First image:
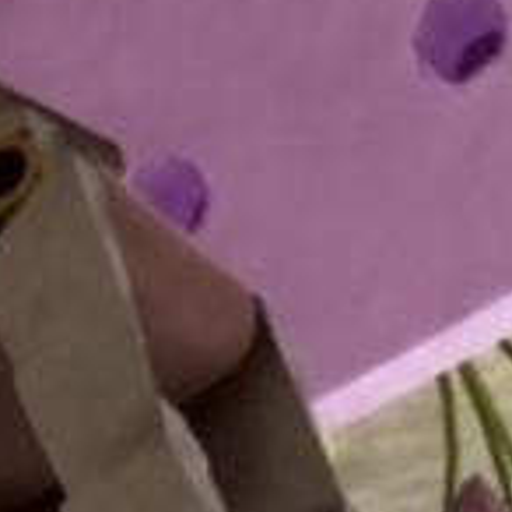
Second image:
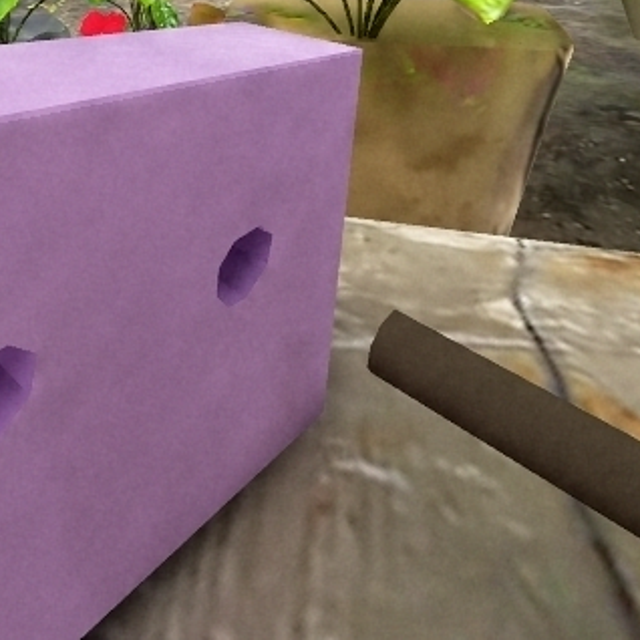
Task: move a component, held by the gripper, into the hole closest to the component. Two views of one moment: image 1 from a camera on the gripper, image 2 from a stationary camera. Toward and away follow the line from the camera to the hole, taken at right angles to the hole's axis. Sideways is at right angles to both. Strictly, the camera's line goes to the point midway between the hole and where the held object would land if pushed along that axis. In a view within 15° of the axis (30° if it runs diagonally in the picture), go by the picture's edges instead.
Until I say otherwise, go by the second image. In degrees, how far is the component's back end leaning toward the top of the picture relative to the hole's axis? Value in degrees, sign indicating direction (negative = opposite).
-1
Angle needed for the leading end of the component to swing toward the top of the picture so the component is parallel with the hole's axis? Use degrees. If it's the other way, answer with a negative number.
-1
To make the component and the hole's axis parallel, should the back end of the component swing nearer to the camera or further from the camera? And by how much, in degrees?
3° nearer
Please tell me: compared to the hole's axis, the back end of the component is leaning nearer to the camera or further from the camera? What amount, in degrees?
3° further
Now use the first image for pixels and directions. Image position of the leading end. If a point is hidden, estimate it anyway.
(91, 173)
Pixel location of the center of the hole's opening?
(160, 204)
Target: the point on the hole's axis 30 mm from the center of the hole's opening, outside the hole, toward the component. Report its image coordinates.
(97, 174)
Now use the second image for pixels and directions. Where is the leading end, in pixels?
(384, 339)
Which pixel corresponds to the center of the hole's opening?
(245, 265)
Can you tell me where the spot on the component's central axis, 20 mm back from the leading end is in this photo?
(499, 405)
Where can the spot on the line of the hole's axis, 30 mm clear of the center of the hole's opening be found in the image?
(371, 335)
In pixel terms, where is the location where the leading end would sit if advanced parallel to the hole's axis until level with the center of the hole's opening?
(246, 263)
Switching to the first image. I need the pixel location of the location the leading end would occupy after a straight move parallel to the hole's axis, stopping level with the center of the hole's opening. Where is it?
(160, 206)
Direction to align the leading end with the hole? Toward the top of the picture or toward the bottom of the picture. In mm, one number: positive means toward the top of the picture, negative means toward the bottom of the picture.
0.3
